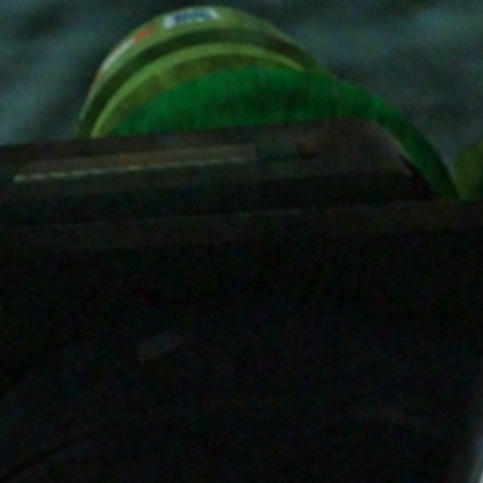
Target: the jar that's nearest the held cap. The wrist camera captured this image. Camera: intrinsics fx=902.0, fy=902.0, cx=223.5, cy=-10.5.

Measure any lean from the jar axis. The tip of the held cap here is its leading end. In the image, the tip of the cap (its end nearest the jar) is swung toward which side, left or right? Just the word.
right
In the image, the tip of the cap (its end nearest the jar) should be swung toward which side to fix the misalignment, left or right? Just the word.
left
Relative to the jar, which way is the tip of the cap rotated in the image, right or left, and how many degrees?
Right, 11 degrees
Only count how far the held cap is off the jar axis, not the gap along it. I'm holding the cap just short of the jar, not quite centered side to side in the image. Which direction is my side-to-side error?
Rightward.
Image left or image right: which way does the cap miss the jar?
Image right
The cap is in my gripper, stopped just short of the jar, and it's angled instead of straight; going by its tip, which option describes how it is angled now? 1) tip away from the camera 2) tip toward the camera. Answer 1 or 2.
2
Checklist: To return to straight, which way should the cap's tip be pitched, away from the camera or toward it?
The tip should be pitched 15° away from the camera.
